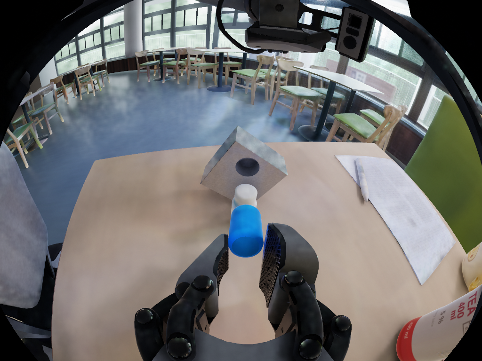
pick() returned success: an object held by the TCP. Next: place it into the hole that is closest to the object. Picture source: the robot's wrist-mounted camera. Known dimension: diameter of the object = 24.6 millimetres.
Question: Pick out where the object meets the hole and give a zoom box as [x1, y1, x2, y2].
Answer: [150, 120, 340, 310]
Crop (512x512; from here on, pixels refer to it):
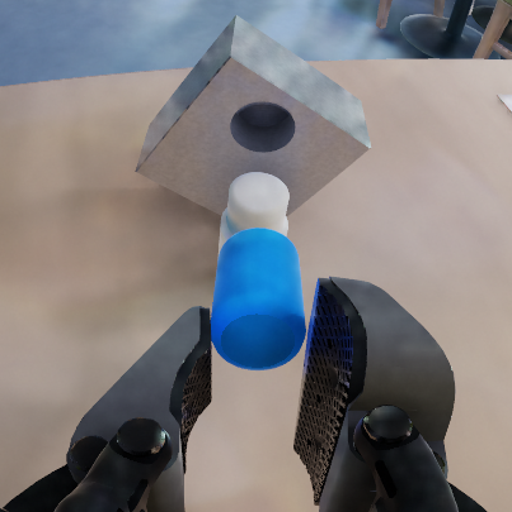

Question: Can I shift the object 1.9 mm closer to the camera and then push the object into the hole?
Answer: No. Swing the object's rear end 21° farther from the camera, pivoting on its leading end. Then make that move, and guide it straight in.
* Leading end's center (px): [258, 262]
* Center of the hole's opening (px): [262, 128]
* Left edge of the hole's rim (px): [230, 127]
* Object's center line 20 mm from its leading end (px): [258, 302]
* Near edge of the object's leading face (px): [259, 227]
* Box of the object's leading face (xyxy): [218, 227, 299, 294]
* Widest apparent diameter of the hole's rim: 65 px
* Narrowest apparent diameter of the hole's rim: 50 px
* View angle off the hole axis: 39°
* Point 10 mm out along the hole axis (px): [262, 144]
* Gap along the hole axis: 62.8 mm
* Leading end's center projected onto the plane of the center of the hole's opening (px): [263, 131]
